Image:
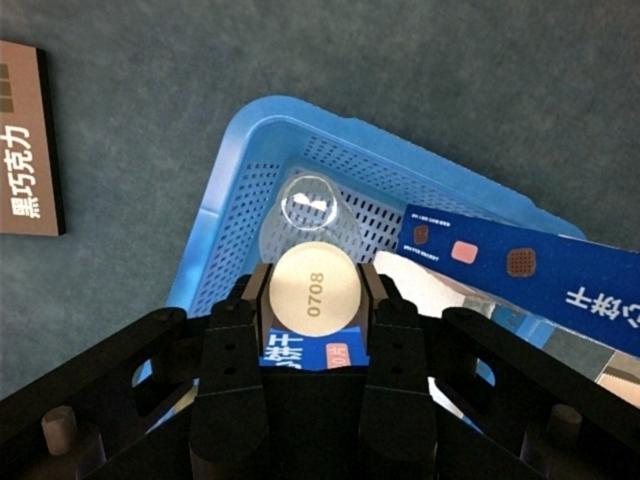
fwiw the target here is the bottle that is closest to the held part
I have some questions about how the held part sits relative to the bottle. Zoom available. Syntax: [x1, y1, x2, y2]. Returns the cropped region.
[220, 200, 370, 350]
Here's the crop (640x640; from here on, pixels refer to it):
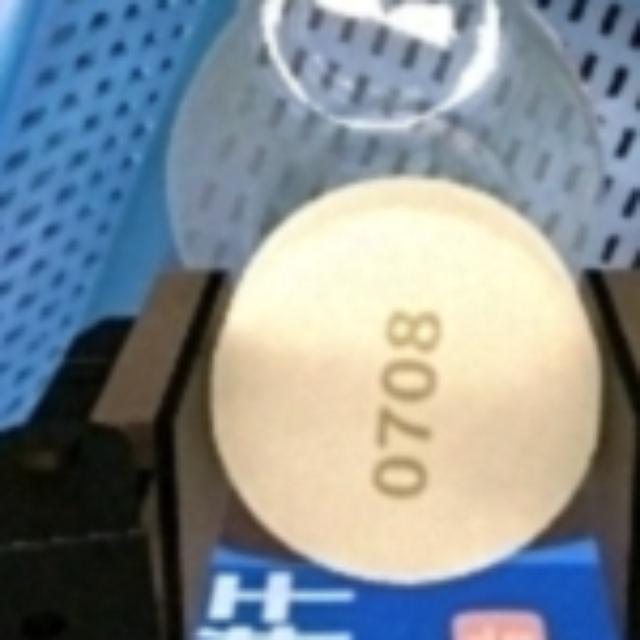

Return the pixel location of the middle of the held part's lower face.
[406, 348]

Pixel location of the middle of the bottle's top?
[388, 271]

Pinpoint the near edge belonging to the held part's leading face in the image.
[403, 173]

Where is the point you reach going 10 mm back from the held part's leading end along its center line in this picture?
[406, 381]

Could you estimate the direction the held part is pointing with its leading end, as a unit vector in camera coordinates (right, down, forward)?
[-0.02, -0.20, 0.98]

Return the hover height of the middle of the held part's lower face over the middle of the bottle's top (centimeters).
2.2

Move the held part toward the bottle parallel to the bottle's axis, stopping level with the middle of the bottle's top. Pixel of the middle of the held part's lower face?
[404, 275]

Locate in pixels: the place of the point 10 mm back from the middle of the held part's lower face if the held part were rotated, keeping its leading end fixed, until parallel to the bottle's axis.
[407, 388]

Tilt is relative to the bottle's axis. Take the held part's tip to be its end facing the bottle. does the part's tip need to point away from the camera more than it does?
no

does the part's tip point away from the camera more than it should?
yes

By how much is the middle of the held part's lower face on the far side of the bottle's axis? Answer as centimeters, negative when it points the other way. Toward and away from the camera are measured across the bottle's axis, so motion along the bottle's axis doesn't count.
0.0

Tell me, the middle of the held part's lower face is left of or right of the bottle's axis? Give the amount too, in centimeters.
0.2 cm right

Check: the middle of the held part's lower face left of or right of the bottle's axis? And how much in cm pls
0.2 cm right

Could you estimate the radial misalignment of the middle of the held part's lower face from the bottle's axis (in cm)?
0.2
